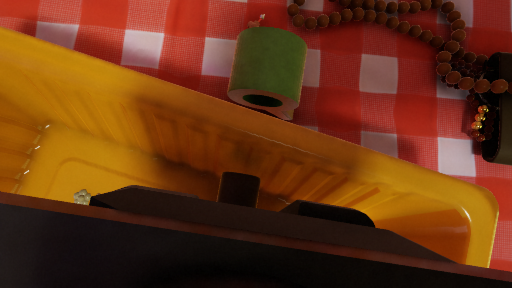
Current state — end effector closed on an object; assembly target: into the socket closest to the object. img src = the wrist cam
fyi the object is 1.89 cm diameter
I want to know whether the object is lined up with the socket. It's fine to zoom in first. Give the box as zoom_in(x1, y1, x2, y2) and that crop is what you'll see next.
zoom_in(160, 60, 340, 240)
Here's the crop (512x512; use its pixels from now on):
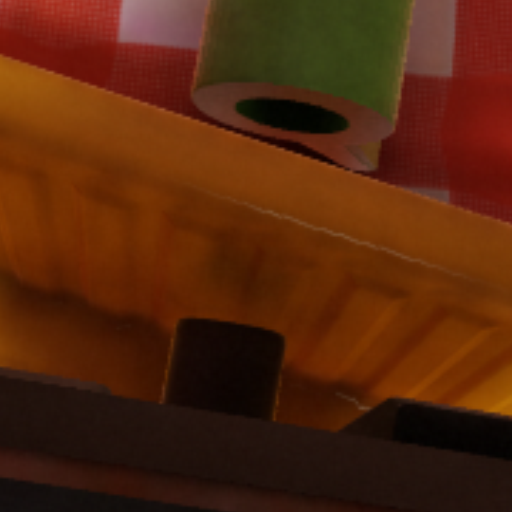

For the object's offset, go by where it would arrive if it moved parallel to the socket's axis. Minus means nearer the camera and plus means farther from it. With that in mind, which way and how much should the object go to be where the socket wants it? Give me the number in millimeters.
+5.9 mm

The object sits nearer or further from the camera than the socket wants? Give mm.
Nearer, 5.9 mm.

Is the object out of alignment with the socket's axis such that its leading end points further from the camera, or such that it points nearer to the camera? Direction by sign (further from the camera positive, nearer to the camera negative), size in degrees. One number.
4

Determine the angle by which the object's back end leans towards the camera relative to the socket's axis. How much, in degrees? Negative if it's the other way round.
4

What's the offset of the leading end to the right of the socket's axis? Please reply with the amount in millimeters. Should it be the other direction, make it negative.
-4.2

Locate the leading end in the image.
(232, 325)

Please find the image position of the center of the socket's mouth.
(291, 116)

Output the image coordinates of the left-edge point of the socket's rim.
(234, 106)

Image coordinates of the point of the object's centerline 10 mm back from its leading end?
(222, 385)

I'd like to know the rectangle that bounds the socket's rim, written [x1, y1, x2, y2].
[234, 97, 349, 133]

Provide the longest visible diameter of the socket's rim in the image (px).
117

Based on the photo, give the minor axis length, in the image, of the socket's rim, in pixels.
31

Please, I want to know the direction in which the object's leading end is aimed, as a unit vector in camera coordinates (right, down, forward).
[0.16, -0.97, 0.17]

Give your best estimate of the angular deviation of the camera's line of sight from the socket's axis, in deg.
75

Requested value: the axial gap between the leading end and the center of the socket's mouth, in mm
38.6

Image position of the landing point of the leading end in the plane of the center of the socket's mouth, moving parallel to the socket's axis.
(269, 104)

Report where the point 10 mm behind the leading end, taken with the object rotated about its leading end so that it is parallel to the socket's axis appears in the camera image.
(221, 385)
